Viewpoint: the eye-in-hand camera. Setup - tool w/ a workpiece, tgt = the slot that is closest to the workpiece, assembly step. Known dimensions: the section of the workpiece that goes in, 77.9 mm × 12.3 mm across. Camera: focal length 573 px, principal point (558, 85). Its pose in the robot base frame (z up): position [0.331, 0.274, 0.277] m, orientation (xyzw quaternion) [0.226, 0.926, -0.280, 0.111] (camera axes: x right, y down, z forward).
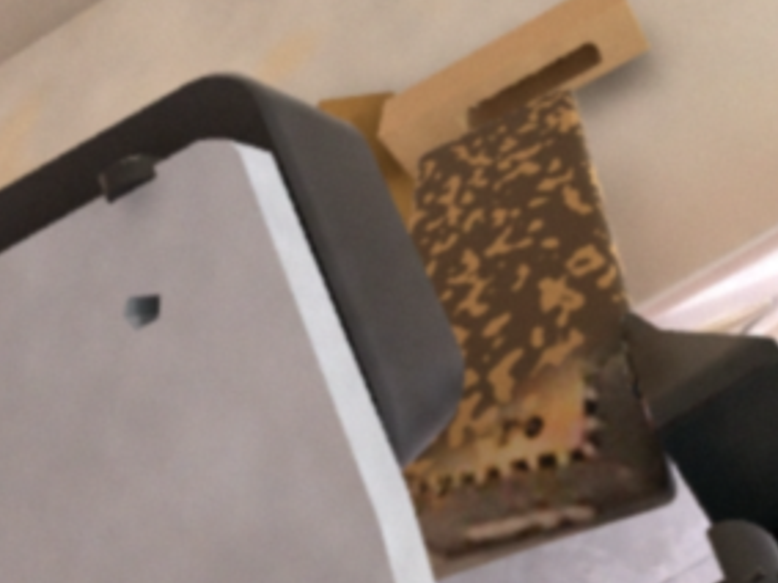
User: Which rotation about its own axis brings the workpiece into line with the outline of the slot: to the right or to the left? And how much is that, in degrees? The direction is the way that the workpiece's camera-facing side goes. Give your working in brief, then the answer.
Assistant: Across its leading end, its midline runs from (424, 161) to (572, 91)
Matched to the slot, that would run from (425, 162) to (571, 91)
So it's rolled about 1° to the right
So: 1° left

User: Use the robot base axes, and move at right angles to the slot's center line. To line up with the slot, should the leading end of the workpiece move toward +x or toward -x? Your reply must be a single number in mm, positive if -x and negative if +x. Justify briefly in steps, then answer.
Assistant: Move to the right ≈ 18.7 mm, along [-0.94, 0.15, -0.30]
Move further from the camera ≈ -0.7 mm, along [0.34, 0.43, -0.84]
x: 18.7 × -0.94 + -0.7 × 0.34 = -17.8 mm
So: 17.8

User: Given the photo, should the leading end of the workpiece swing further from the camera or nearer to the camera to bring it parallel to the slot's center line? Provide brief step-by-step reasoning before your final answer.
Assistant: If it were straight, the workpiece would be seen about 31° from end-on
It's seen about 37° from end-on
Its back end leans 37 - 31 = 6° further from the camera, so its leading end points nearer to the camera
So: further

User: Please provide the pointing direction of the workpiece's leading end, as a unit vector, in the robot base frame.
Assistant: [-0.09, -0.92, -0.39]

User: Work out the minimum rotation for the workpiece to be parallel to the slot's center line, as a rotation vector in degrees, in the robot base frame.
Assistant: [4, -2, 5]

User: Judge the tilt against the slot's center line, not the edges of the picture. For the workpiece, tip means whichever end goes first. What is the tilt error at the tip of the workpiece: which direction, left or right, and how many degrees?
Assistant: Right, 4°

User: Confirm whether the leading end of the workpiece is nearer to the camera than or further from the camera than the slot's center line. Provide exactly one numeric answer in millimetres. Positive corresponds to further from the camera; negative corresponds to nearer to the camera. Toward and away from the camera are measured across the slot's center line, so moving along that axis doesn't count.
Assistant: 0.7
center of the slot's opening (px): (529, 88)
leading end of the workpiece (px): (496, 127)
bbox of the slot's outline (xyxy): [453, 39, 604, 136]
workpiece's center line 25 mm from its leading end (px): (498, 163)
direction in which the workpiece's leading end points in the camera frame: [-0.12, -0.54, 0.83]
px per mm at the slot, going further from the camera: 1.8
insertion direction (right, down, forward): [-0.17, -0.44, 0.88]

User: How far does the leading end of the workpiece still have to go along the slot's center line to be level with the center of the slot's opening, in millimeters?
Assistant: Hard to tell from this far: probably 3 to 33 mm. A closer look would help.
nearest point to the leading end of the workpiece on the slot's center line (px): (536, 117)
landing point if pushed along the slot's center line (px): (492, 97)
